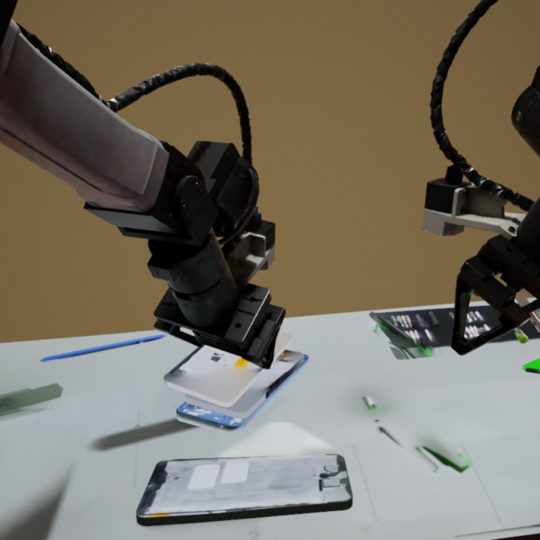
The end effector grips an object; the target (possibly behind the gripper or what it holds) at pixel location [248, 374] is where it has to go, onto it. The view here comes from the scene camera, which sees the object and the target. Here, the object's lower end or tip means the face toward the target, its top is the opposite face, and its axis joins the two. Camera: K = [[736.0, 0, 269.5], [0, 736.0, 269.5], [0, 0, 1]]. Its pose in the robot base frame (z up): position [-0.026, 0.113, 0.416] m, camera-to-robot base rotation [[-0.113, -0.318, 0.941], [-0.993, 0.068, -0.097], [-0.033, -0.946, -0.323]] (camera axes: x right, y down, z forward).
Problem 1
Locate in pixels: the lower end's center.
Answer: [232, 359]
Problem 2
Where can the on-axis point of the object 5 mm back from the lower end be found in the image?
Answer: [232, 355]
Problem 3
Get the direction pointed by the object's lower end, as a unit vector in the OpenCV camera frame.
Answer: [-0.04, 0.90, 0.44]
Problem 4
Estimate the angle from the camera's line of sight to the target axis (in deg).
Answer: 63.1°
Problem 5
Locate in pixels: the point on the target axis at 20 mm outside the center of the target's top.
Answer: [247, 357]
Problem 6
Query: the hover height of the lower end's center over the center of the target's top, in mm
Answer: 14.7 mm
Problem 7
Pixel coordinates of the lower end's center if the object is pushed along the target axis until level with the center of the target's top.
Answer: [233, 372]
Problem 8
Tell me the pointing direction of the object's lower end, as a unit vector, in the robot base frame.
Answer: [0.14, 0.06, -0.99]
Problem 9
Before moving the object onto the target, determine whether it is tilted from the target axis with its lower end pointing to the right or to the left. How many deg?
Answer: Left, 3.7°
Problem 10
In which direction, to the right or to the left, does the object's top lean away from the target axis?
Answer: Right
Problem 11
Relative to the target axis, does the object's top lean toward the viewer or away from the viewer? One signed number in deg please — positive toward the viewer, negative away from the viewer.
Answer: 7.8
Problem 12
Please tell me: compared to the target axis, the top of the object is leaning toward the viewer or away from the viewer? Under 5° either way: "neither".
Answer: Toward
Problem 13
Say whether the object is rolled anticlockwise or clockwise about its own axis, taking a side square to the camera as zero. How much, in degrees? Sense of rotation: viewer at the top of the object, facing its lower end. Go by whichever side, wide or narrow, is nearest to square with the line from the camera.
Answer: Clockwise, 29.5°
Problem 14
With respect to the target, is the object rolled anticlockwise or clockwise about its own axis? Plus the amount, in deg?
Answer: Anticlockwise, 0.8°
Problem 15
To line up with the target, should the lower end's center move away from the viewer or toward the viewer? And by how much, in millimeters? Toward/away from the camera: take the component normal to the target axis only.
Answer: Unclear from this view: probably between 12.0 mm toward and 2.0 mm toward. A closer look or another angle would help.
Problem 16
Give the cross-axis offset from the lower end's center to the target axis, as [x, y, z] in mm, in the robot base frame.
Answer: [-9.2, -15.5, 0.0]
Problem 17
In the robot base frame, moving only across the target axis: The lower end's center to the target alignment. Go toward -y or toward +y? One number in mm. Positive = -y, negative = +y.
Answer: 15.5
